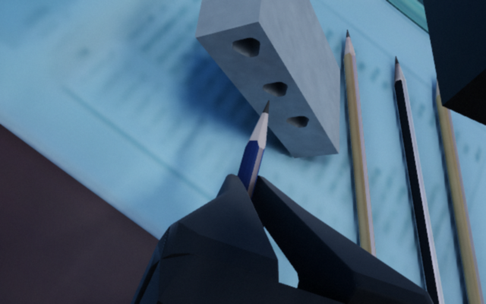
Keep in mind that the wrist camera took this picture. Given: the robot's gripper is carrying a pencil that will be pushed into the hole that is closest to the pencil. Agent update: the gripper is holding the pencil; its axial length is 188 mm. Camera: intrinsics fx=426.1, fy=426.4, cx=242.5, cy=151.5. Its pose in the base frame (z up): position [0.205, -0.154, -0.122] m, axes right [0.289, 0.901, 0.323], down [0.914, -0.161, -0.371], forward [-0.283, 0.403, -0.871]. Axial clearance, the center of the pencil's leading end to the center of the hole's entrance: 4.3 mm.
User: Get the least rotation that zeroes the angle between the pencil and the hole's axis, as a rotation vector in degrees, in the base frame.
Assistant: [-1, -3, 8]
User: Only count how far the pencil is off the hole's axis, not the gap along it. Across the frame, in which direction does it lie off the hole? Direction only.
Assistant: left
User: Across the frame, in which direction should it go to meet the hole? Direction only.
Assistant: right
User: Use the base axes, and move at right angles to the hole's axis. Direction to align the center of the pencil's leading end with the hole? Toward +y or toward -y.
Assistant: +y
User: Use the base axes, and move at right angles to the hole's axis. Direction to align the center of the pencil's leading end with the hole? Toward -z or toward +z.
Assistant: +z
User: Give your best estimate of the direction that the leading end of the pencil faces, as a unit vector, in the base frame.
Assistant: [-0.85, 0.53, 0.06]
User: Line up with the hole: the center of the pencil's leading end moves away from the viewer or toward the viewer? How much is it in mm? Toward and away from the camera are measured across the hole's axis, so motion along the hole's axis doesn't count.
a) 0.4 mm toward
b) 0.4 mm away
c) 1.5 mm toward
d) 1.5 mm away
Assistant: c
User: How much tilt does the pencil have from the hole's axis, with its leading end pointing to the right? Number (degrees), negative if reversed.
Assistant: 8
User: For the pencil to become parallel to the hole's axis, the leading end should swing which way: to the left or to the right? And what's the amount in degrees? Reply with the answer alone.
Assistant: left, 8°
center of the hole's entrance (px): (275, 89)
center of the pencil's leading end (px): (268, 100)
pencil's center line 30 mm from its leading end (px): (249, 174)
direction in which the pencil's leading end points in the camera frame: [0.25, -0.88, 0.40]
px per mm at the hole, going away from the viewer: 1.5
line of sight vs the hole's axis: 56°
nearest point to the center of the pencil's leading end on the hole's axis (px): (275, 98)
